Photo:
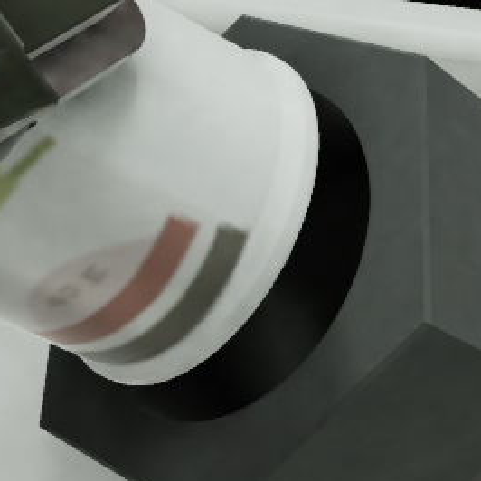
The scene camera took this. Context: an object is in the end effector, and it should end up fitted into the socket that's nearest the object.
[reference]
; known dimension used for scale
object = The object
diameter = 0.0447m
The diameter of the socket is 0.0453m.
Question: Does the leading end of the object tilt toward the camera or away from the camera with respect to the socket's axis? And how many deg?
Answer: 10° toward

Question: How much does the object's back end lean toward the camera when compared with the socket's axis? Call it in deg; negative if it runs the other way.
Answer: -10

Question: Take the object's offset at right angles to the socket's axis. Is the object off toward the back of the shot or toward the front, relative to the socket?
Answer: Toward the back
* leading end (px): (198, 215)
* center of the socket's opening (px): (225, 243)
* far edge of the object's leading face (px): (121, 178)
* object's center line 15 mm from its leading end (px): (102, 168)
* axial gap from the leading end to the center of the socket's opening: 3.9 mm
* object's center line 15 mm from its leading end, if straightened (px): (113, 173)
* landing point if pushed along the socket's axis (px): (218, 225)
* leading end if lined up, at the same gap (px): (205, 233)
